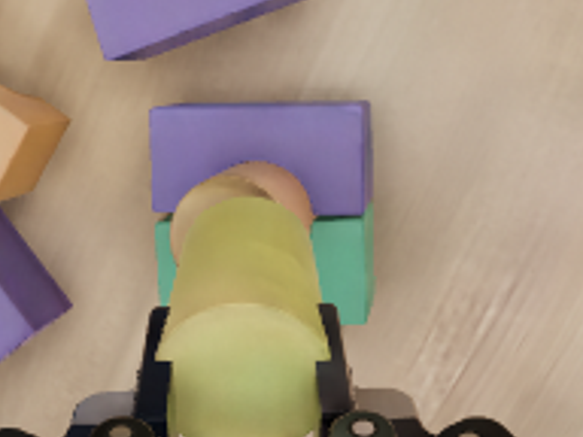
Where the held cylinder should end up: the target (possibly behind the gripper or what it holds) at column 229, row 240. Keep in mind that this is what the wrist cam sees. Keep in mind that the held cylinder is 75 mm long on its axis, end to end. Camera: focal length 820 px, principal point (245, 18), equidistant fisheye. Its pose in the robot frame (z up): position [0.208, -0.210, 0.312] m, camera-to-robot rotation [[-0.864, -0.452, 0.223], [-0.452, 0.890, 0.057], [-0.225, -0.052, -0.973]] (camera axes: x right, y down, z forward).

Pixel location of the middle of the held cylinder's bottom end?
(247, 257)
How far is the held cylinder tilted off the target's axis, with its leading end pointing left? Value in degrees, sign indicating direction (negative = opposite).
12.1
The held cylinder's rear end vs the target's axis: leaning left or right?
right
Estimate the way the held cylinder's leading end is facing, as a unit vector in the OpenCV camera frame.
[0.01, -0.09, 1.00]
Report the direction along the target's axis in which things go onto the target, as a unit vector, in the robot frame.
[0.00, 0.00, -1.00]
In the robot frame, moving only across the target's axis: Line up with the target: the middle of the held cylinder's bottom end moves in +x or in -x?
+x
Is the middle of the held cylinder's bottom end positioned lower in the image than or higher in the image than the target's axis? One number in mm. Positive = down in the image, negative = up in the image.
3
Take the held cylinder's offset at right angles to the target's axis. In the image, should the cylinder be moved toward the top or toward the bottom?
Top
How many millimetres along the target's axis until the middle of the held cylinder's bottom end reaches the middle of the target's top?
Hard to tell at this size: probably 0 to 24 mm. A closer look would help.
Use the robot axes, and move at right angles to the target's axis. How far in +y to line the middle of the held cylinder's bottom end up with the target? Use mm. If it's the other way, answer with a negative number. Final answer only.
1
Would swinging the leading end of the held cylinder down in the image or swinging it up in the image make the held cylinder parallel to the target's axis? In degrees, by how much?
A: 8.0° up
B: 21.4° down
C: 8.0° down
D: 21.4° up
C
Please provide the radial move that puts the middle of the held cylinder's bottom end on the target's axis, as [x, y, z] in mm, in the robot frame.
[7.9, 0.7, 0.0]
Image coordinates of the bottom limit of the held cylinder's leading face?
(247, 315)
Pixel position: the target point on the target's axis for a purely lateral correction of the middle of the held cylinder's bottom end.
(223, 245)
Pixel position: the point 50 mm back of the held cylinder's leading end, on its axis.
(244, 334)
